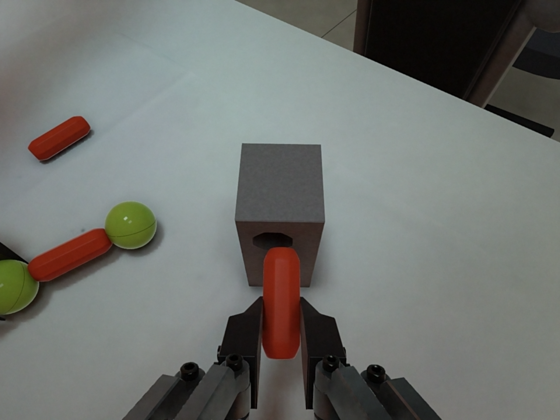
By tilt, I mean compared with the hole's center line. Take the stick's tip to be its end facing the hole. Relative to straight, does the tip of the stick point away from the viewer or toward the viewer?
toward
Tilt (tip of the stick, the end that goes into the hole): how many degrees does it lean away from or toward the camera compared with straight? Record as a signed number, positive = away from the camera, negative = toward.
-12°
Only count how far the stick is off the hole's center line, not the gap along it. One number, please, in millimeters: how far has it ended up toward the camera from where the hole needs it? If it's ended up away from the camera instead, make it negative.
+6.1 mm
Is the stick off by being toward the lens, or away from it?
Toward the lens, 6.1 mm.
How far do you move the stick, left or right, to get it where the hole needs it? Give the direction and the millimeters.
4.8 mm left
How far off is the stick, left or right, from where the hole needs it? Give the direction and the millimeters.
4.8 mm right
